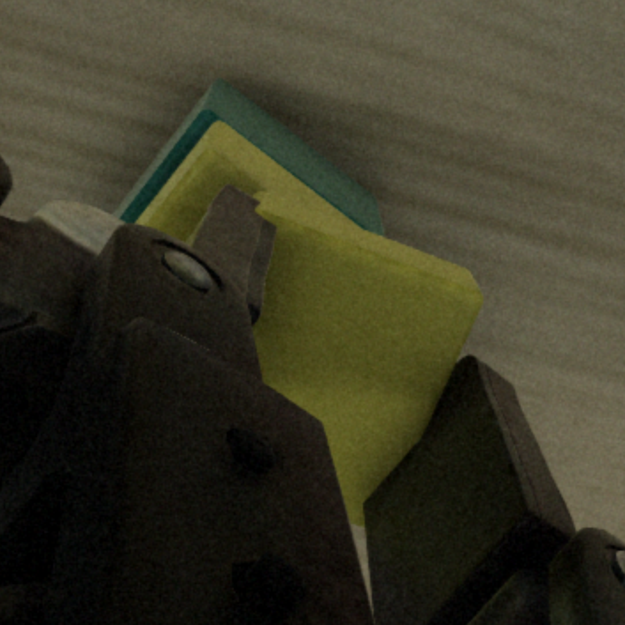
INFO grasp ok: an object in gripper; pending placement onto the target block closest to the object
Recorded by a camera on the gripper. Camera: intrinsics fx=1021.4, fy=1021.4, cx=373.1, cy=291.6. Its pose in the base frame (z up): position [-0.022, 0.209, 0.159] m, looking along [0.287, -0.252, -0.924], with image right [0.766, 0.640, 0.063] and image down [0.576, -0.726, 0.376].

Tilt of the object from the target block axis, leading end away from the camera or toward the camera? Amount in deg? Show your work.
If it were straight, the object would be seen about 25° from end-on
It's seen about 21° from end-on
Its tail end leans 25 - 21 = 4° toward the camera, so its leading end points away from the camera
=> 4° away

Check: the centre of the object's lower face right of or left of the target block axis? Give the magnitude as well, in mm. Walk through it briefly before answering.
Leading end at (317, 346), target block at (220, 316)
Gap along the axis ≈ 1.9 mm
Pushed straight on, it lands at (317, 340)
Its miss has a component of 98.5 px right
Scale that way ≈ 8.1 px/mm
Offset = 98.5 / 8.1 = 12.2 mm
=> 12.2 mm right

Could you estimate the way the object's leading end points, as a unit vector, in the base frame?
[0.04, -0.06, -1.00]

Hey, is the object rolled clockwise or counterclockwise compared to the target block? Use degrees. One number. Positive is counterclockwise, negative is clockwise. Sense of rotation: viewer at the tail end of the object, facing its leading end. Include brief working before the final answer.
Across its leading end, its midline runs from (209, 308) to (421, 383)
Matched to the target block, that would run from (226, 279) to (404, 410)
So it's rolled about 17° counterclockwise
=> 17

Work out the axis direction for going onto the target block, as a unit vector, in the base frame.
[0.00, 0.00, -1.00]

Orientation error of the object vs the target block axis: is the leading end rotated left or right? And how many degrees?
0°

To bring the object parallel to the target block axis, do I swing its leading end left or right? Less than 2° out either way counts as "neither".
neither

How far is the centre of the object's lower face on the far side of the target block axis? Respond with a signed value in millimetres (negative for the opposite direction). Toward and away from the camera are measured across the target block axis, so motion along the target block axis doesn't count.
2.2

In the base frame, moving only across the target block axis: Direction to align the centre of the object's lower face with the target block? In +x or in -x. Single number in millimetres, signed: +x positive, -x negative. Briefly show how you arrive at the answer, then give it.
Move right ≈ -12.2 mm, along [0.83, 0.55, 0.00]
Move away from the camera ≈ -2.2 mm, along [0.55, -0.83, 0.00]
x: -12.2 × 0.83 + -2.2 × 0.55 = -11.3 mm
=> -11.3

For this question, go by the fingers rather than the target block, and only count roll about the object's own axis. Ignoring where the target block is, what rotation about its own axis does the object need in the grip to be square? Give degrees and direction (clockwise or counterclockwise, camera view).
15° clockwise

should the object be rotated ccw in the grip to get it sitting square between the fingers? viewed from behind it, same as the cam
no

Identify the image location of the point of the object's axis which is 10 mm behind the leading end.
(318, 378)

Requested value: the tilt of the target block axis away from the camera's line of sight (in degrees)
24

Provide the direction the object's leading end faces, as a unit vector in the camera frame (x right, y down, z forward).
[-0.07, -0.31, 0.95]

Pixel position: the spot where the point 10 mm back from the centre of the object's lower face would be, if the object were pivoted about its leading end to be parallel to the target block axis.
(318, 384)

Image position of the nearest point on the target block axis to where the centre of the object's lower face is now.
(219, 323)
